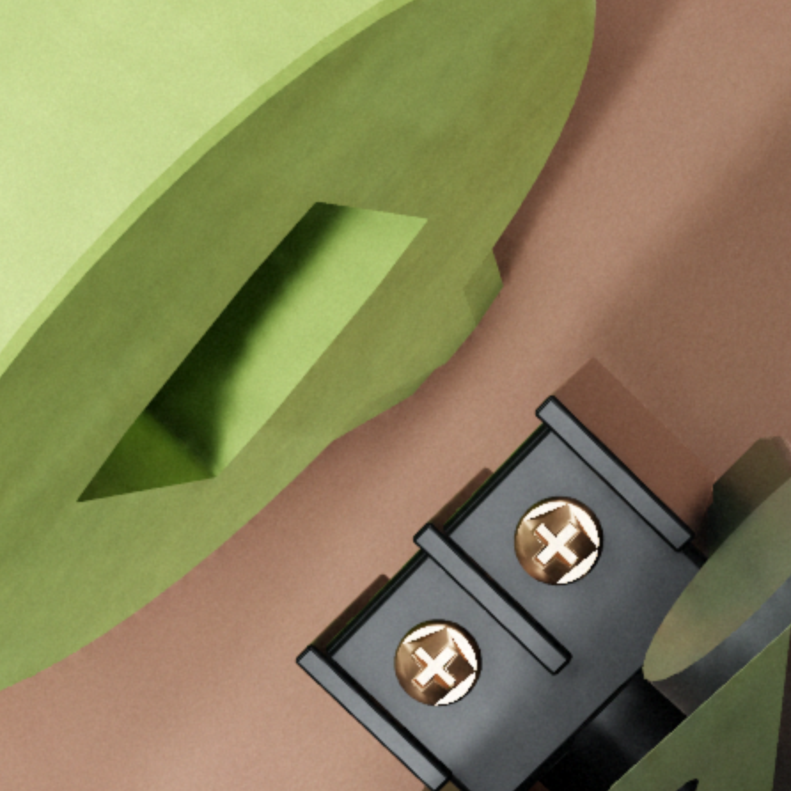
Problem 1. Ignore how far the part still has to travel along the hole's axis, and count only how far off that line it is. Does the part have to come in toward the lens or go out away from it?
out
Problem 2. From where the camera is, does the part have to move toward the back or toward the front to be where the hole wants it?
back
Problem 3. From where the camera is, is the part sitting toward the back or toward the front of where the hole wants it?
front
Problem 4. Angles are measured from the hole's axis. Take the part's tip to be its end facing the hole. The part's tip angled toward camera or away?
toward
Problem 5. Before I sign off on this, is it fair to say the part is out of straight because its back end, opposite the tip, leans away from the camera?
Yes
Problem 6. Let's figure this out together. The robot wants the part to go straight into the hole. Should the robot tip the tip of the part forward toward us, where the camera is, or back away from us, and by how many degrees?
Back away from us, 9 degrees.
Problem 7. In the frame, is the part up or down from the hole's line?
It's up from the line in the frame.
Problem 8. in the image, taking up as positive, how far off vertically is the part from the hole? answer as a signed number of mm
+1.7 mm
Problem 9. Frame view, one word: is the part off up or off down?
up
